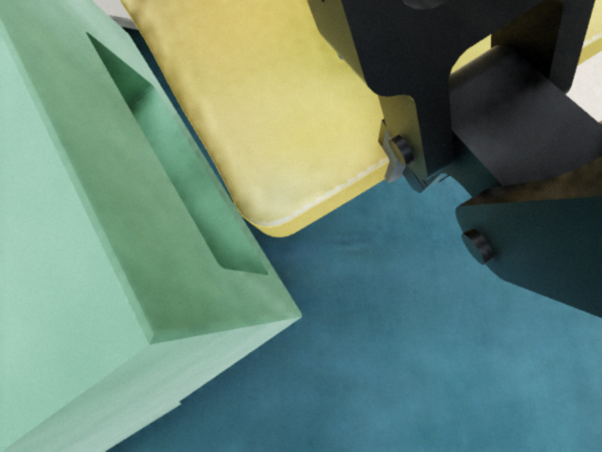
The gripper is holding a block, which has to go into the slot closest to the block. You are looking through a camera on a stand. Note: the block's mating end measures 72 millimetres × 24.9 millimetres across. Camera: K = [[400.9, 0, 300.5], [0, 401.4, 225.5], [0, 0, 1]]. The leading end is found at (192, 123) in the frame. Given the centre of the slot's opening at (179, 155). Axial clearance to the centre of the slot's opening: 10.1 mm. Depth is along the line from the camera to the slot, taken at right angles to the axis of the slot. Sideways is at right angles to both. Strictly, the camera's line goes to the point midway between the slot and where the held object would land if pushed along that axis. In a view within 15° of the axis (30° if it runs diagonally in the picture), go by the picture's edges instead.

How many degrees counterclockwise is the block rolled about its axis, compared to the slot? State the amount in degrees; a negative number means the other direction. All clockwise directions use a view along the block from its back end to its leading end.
9
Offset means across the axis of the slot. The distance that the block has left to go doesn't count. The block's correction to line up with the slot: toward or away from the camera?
Away
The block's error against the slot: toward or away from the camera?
Toward
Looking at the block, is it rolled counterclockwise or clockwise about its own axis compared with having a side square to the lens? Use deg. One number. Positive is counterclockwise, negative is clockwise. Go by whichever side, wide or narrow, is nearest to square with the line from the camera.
-27
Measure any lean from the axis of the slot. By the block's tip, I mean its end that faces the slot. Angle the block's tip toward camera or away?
away
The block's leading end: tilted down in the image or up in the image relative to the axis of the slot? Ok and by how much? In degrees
up, 8 degrees
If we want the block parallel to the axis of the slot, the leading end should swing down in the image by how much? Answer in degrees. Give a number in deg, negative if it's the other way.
8
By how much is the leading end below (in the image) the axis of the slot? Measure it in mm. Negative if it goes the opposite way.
-4
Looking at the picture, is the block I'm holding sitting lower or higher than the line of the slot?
higher
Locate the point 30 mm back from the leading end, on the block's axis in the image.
(295, 63)
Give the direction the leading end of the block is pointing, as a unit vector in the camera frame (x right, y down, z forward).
[-0.86, 0.51, -0.02]
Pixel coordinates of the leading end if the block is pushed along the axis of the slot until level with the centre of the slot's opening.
(162, 147)
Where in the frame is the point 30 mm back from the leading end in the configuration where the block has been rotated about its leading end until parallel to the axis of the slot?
(287, 47)
